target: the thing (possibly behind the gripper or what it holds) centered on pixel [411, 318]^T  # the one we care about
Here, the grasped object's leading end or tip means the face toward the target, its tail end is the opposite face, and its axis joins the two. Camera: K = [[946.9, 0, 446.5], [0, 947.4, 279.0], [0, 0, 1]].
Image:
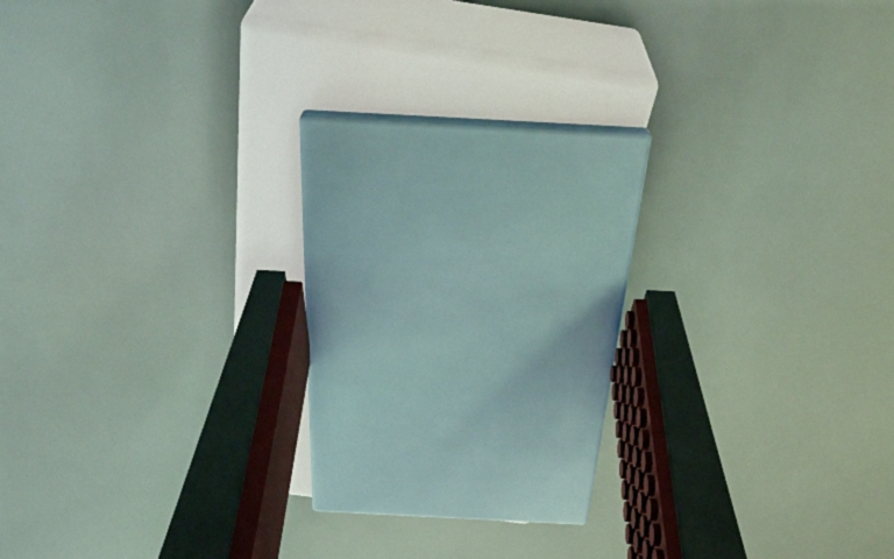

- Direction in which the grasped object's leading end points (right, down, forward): [0.02, -0.51, 0.86]
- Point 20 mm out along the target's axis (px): [403, 390]
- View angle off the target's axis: 37°
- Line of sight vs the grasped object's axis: 34°
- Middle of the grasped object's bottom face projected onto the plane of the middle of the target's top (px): [461, 324]

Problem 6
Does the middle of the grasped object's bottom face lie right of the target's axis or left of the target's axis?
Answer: Right

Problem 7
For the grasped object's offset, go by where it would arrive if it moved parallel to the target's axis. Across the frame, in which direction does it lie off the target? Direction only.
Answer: right

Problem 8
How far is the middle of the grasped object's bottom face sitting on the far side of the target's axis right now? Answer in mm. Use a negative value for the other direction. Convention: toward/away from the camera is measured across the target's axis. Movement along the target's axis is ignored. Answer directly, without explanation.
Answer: 0

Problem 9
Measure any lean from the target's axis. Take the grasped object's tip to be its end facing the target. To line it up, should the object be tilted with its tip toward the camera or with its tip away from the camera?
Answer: Tilt it 4° with its tip toward the camera.

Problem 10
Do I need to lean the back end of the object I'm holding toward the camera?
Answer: No.

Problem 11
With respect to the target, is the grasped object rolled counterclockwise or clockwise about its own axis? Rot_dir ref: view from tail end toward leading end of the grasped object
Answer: Counterclockwise

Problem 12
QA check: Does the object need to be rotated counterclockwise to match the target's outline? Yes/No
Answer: No
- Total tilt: 4°
